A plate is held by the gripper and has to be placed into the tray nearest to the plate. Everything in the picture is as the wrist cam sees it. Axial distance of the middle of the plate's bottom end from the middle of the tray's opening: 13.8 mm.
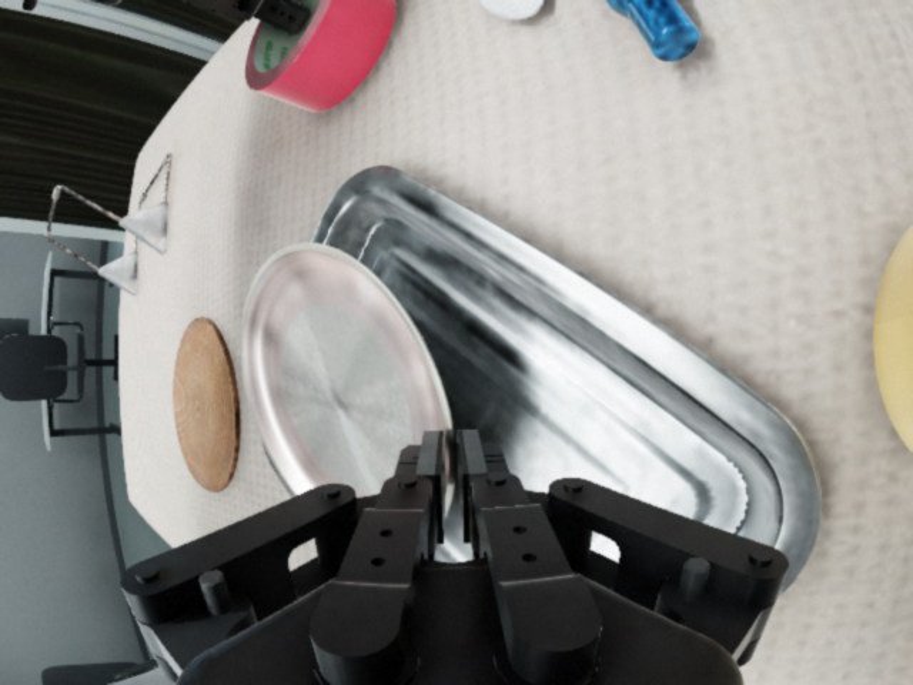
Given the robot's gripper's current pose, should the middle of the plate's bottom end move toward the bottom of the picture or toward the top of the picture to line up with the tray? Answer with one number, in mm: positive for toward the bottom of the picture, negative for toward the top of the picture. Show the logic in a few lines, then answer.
Leading end at (338, 404), tray at (431, 461)
Gap along the axis ≈ 13.8 mm
Pushed straight in, it lands at (361, 401)
Its miss has a component of 70.4 px toward the top of the picture
Scale that way ≈ 2.29 px/mm
Offset = 70.4 / 2.29 = 30.7 mm
Answer: 30.7
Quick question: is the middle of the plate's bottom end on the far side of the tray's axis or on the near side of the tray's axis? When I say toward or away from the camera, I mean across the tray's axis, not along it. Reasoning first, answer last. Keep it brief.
Leading end at (338, 404), tray at (431, 461)
Gap along the axis ≈ 13.8 mm
Pushed straight in, it lands at (361, 401)
Its miss has a component of 57.8 px to the far side
Scale that way ≈ 1.6 px/mm
Offset = 57.8 / 1.6 = 36.1 mm
Answer: Far side
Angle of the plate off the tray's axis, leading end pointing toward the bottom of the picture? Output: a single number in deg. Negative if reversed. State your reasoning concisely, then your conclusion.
Leading end at (338, 404)
10 mm back along its center line: (321, 411)
If it were straight, that would be at (320, 405)
The difference has a component of 5.6 px toward the bottom of the picture
At about 2.32 px/mm, that's 5.6 / 2.32 = 2.4 mm
Its rear end leans asin(2.4 / 10) = 14° that way, so its leading end points toward the top of the picture
Answer: -14
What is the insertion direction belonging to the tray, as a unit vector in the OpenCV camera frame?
[0.60, 0.02, 0.80]
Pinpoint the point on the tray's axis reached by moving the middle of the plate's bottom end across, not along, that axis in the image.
(408, 467)
